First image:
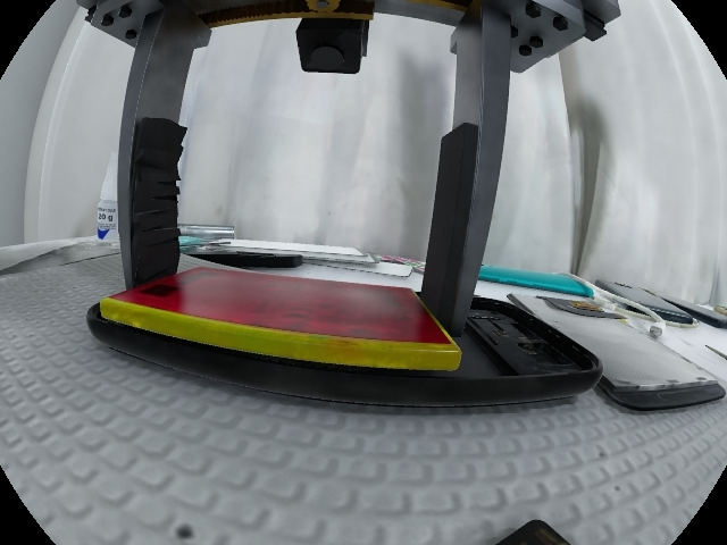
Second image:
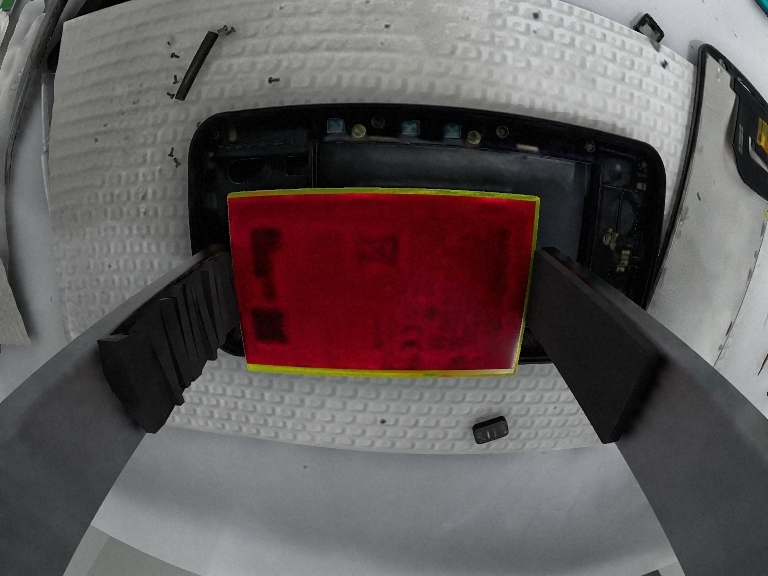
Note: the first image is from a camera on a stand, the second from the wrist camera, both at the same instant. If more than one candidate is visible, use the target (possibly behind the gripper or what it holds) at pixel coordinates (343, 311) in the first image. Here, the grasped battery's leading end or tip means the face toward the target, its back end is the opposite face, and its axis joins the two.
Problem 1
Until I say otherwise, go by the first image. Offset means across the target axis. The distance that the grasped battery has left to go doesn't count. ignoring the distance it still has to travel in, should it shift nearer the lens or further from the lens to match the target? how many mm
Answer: further from the lens, 8.3 mm
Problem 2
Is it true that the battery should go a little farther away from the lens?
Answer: Yes
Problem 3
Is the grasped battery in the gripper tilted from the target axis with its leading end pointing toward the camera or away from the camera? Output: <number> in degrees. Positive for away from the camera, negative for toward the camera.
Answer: 0
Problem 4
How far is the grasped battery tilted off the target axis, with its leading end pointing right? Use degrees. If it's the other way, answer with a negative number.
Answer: 0
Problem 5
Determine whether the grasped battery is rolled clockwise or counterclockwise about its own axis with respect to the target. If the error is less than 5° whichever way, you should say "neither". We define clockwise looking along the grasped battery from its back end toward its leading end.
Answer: neither
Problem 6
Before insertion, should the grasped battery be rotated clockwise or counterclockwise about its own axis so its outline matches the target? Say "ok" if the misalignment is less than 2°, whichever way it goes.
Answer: ok
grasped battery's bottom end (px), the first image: [278, 311]
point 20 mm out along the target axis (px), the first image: [350, 241]
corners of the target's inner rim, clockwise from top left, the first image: [75, 311], [197, 268], [505, 299], [615, 367]
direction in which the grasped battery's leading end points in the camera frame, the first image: [-0.10, 0.98, 0.17]
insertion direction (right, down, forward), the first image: [-0.10, 0.98, 0.17]
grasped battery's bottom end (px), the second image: [381, 286]
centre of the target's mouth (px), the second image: [447, 245]
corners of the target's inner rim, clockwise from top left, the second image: [188, 121], [668, 152], [631, 356], [209, 352]
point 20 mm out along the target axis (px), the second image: [463, 265]
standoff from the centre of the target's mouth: 0.0015 m
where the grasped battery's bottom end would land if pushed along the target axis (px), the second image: [381, 284]
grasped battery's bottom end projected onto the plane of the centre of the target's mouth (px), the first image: [278, 316]
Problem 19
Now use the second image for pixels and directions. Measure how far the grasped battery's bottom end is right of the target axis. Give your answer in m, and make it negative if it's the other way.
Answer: -0.0187
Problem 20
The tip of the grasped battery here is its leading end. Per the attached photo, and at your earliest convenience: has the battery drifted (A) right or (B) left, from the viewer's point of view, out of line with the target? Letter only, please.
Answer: B
